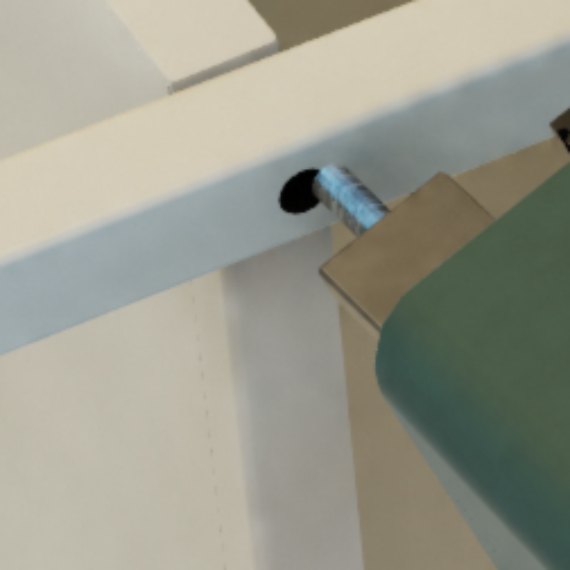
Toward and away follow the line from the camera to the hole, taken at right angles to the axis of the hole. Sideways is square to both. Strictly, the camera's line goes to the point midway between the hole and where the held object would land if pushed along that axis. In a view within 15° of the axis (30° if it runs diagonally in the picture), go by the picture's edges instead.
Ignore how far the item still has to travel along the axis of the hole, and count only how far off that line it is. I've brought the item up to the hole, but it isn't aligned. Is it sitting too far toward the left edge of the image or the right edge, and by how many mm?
The right edge, 3 mm
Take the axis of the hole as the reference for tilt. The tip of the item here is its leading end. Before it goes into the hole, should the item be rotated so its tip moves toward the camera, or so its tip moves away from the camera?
It should be rotated so its tip moves toward the camera.
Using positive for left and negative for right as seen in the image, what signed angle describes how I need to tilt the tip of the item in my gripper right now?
-5°
